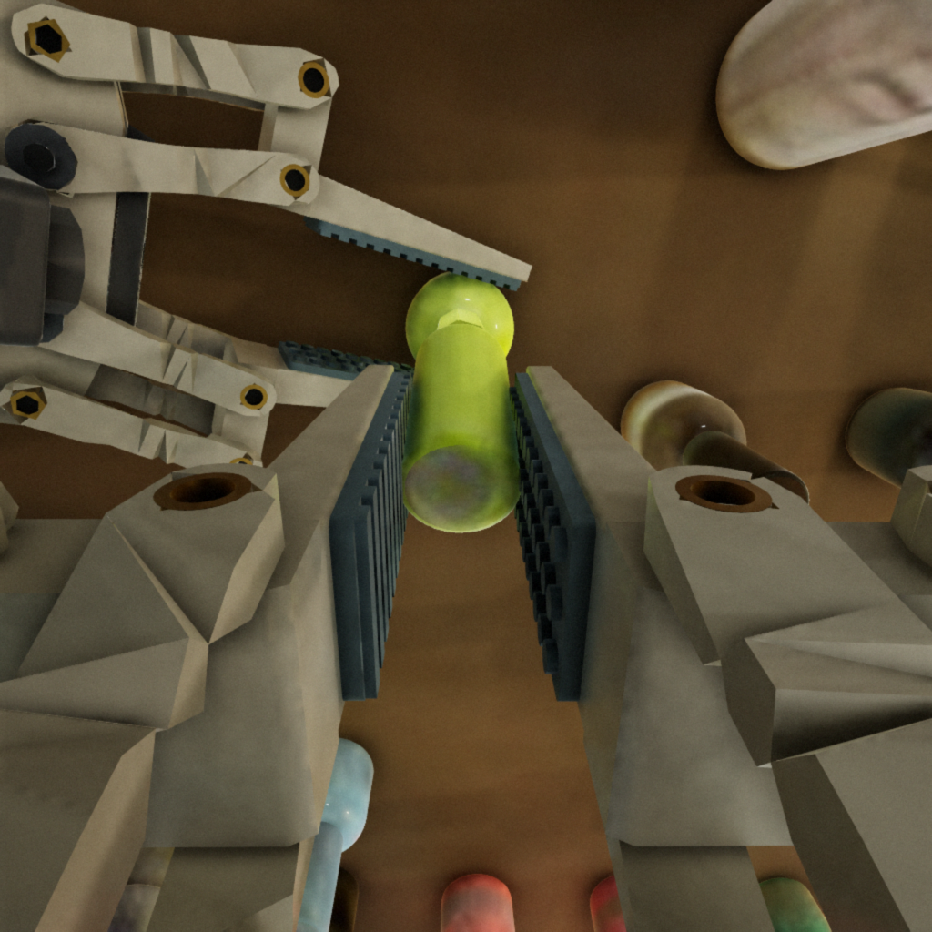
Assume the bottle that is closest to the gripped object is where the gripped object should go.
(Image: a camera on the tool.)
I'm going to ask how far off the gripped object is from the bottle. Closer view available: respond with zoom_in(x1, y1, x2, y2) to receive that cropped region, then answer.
zoom_in(350, 270, 590, 510)
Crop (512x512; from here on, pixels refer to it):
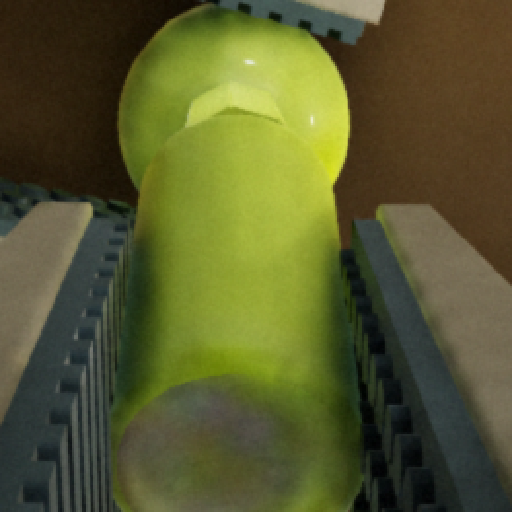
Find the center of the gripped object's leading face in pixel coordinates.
(236, 200)
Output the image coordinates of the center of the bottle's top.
(238, 173)
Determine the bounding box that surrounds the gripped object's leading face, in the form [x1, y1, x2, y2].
[140, 111, 332, 282]
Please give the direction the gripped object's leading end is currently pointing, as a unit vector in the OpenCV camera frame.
[0.00, -0.61, 0.80]
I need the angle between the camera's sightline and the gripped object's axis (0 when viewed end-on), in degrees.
28°
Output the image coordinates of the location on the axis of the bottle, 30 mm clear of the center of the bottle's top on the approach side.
(245, 227)
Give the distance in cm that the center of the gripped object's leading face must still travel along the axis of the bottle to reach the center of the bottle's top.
Hard to tell when looking along the axis: probably 0.50 to 1.80 cm. A look from the side would settle it.
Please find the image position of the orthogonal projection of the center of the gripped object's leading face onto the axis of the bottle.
(241, 194)
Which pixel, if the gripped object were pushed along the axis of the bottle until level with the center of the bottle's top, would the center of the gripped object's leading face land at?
(234, 179)
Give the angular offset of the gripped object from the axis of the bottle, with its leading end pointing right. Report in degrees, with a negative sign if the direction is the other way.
1
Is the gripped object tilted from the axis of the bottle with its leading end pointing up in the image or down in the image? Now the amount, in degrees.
Up, 19°
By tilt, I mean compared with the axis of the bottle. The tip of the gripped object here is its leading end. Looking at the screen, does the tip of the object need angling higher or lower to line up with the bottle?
Lower
